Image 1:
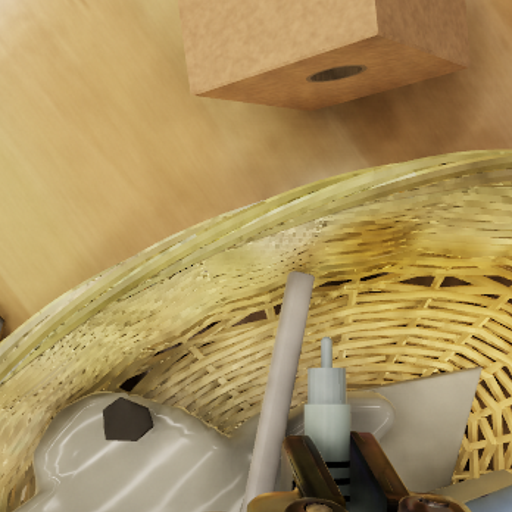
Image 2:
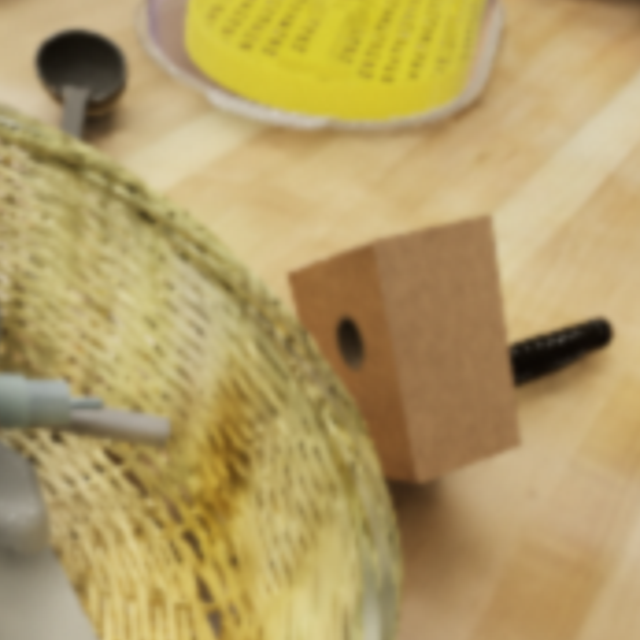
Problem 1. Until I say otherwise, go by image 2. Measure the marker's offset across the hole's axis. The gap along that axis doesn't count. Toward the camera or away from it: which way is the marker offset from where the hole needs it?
Away

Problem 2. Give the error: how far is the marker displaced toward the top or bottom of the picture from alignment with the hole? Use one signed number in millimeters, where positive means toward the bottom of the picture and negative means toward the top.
-1.6 mm

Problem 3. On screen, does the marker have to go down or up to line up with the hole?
Down

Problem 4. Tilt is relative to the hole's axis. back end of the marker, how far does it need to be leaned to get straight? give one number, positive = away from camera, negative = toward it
+3°

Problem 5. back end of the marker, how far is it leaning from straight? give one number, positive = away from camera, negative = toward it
-3°

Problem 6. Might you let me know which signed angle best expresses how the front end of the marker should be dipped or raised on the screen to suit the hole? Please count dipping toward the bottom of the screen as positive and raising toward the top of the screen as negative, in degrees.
-16°

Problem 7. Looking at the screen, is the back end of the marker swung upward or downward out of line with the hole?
upward

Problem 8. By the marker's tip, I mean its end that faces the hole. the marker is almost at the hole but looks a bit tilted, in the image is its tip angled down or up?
its tip is angled down.
